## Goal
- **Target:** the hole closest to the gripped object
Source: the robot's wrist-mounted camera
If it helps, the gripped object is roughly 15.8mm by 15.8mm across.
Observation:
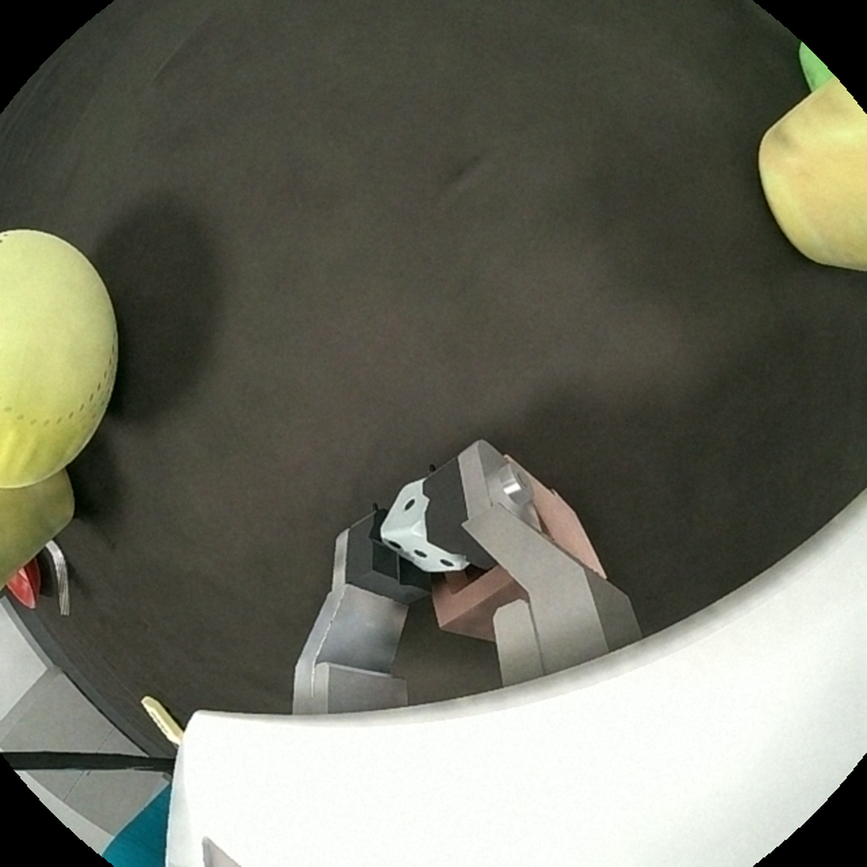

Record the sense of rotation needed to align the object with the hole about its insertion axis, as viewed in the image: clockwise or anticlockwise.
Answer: anticlockwise
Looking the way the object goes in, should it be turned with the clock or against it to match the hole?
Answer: Against it
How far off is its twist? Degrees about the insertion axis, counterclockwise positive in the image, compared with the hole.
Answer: -33
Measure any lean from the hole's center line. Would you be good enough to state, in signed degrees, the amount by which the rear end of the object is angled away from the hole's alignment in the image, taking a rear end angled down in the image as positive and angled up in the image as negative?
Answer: -10°
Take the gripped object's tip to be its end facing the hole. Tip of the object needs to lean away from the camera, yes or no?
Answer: Yes
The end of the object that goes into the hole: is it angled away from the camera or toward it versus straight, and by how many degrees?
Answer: Toward the camera, 10°
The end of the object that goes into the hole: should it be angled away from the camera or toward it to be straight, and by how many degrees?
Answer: Away from the camera, 10°
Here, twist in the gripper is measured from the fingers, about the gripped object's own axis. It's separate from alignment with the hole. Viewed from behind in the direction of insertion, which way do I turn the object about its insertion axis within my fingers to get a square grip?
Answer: Anticlockwise
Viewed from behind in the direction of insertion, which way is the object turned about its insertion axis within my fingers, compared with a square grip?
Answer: Clockwise
